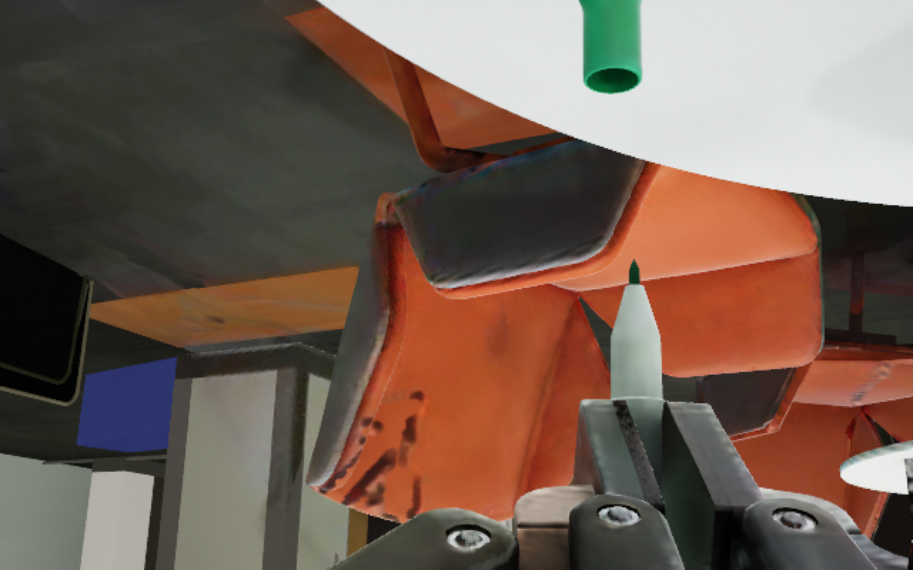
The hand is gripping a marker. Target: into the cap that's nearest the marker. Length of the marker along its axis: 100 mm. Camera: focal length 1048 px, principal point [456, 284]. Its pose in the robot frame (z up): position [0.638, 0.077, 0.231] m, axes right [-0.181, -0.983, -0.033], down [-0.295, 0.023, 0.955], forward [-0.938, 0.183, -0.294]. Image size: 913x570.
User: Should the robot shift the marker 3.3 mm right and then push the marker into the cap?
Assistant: No. That move goes the wrong way. Swing the marker's rear end 3.4° to the near side, pivoting on its leading end. Move the marker 3.3 mm left. Then push it straight in.
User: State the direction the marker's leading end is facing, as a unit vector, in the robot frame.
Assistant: [0.06, 0.00, -1.00]
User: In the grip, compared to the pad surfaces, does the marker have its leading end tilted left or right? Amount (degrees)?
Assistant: 0.0°
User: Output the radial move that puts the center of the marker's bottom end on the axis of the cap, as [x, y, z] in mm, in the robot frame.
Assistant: [0.4, 3.2, 0.0]
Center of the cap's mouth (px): [612, 80]
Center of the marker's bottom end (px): [634, 257]
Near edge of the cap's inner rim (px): [612, 68]
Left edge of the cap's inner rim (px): [586, 81]
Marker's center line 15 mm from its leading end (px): [635, 343]
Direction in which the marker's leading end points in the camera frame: [0.02, -0.97, 0.24]
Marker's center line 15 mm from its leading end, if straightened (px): [635, 342]
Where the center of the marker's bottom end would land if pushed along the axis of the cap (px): [630, 80]
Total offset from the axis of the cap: 3.3 mm
